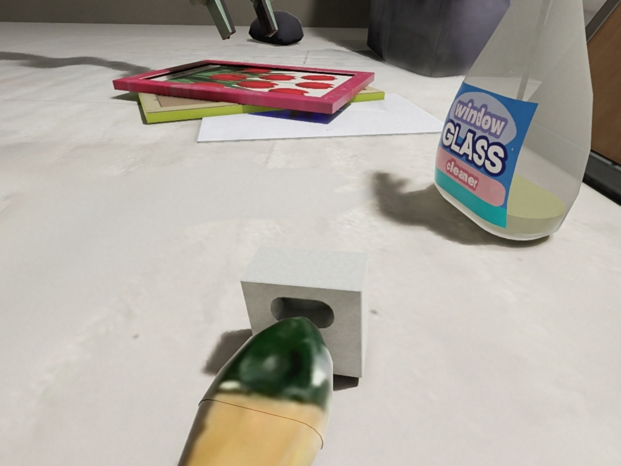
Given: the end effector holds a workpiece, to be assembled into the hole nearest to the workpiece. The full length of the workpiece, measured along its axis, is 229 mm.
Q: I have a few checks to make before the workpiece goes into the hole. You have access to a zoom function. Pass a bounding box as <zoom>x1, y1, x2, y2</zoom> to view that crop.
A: <zoom>140, 186, 420, 466</zoom>
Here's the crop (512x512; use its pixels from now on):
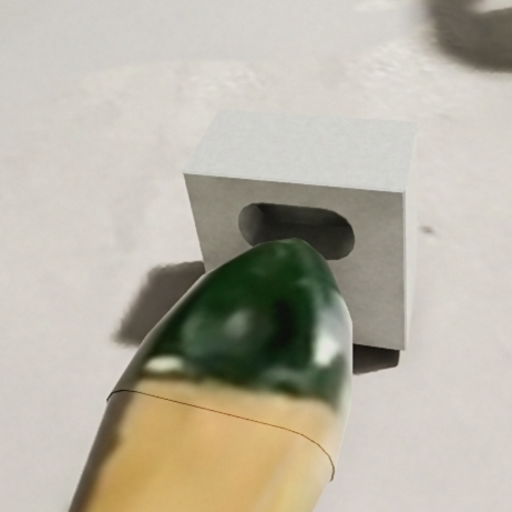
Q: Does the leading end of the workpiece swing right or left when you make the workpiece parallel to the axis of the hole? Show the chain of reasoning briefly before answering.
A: Leading end at (298, 245)
30 mm back along its center line: (243, 373)
If it were straight, that would be at (254, 377)
The difference has a component of 12.1 px left
At about 6.07 px/mm, that's 12.1 / 6.07 = 2.0 mm
Its rear end leans asin(2.0 / 30) = 4° that way, so its leading end points right
Answer: Left
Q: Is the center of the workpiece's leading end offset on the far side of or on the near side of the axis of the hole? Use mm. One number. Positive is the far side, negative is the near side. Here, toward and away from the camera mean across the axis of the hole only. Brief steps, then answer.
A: Leading end at (298, 245), hole at (295, 231)
Gap along the axis ≈ 7.4 mm
Pushed straight in, it lands at (307, 220)
Its miss has a component of 14.9 px to the near side
Scale that way ≈ 3.33 px/mm
Offset = 14.9 / 3.33 = 4.5 mm
Answer: -4.5
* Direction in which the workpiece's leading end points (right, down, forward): [0.29, -0.51, 0.81]
